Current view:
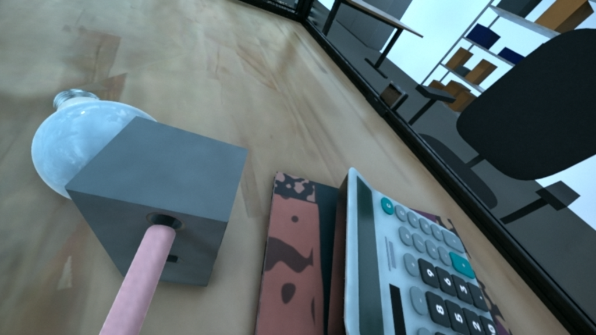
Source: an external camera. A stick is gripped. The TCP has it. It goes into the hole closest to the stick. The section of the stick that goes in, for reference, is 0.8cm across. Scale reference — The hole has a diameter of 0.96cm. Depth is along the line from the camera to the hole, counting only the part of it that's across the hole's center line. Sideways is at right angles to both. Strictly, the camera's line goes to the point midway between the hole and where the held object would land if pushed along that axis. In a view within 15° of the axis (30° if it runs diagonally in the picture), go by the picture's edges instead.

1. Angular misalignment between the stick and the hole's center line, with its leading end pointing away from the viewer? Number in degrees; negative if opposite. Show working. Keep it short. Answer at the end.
Leading end at [163, 227]
20 mm back along its center line: [133, 301]
If it were straight, that would be at [126, 299]
The difference has a component of 2.7 px away from the viewer
At about 0.79 px/mm, that's 2.7 / 0.79 = 3.4 mm
Its back end leans asin(3.4 / 20) = 10° that way, so its leading end points toward the viewer
Answer: -10
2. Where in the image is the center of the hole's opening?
[166, 222]
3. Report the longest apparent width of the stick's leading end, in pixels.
28
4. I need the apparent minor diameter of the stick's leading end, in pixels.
6
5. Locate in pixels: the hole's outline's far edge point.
[163, 227]
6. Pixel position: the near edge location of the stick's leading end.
[165, 224]
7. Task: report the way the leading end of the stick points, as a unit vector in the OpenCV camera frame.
[0.06, -0.83, 0.55]
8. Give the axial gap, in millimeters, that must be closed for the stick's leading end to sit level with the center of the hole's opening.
1.6 mm
